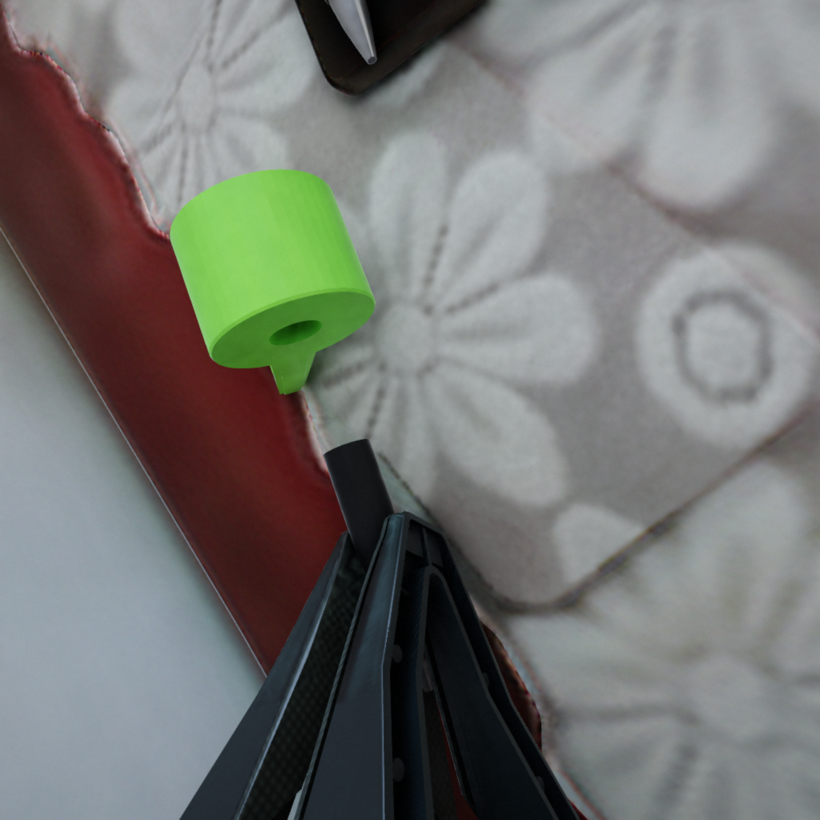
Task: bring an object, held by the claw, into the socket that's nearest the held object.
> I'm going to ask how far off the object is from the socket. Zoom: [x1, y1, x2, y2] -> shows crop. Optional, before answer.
[170, 230, 500, 560]
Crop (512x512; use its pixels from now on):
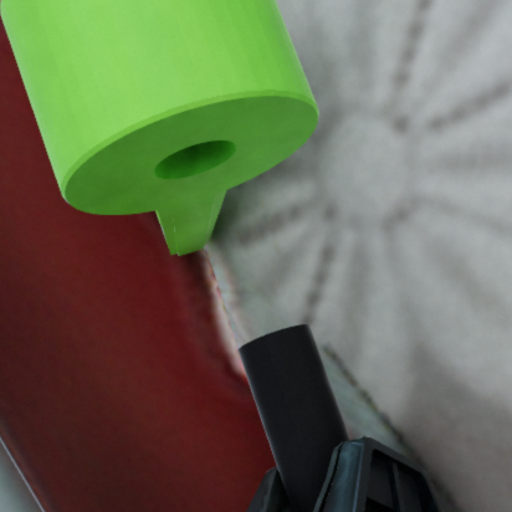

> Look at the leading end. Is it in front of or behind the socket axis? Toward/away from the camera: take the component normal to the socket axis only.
behind

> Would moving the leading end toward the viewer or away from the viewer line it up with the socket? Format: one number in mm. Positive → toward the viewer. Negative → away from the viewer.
8.9
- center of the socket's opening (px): [195, 160]
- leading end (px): [274, 338]
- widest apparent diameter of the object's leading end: 76 px
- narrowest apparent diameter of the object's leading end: 12 px
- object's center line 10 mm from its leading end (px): [298, 408]
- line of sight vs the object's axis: 81°
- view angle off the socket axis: 71°
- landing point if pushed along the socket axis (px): [214, 176]
